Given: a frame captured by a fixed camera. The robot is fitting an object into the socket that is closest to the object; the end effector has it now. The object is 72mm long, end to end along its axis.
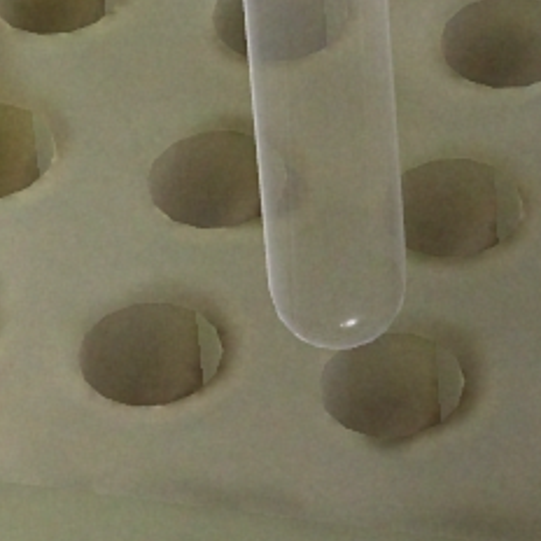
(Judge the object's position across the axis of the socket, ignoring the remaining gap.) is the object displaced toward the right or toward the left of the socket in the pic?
toward the left
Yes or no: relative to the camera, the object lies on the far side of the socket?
No
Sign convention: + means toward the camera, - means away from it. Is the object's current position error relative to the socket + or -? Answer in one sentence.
The error is +.
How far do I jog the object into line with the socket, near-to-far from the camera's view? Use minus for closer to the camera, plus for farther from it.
+3.2 mm
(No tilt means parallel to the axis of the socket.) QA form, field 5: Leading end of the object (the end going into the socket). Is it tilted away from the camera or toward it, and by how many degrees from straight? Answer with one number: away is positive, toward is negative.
-2°
